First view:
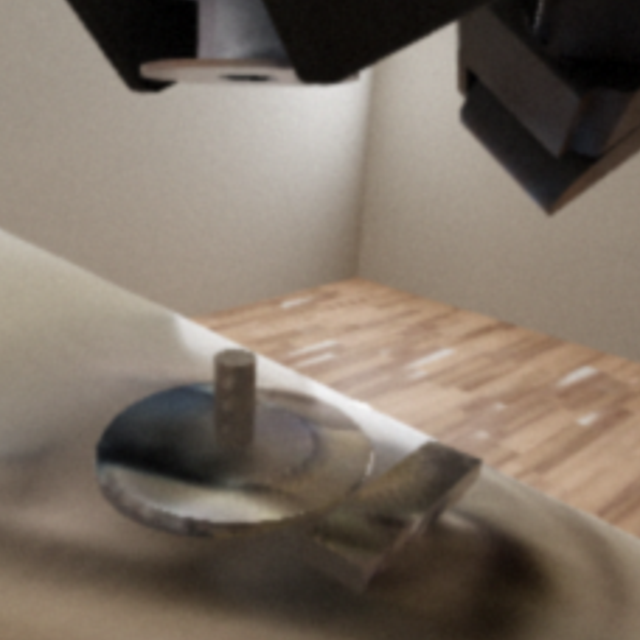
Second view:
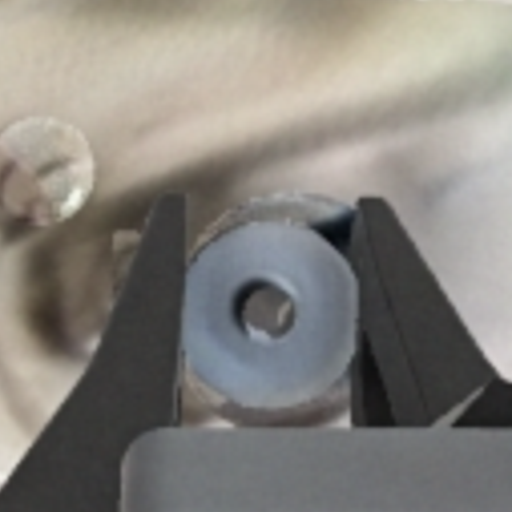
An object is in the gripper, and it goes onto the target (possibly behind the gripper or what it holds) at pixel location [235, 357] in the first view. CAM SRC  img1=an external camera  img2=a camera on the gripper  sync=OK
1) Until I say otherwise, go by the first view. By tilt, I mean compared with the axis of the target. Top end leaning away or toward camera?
away
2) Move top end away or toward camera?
toward
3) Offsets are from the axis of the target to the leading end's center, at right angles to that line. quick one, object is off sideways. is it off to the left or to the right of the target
to the right
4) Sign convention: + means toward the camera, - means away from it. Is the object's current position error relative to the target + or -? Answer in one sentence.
The error is +.
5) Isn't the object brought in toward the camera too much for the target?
Yes
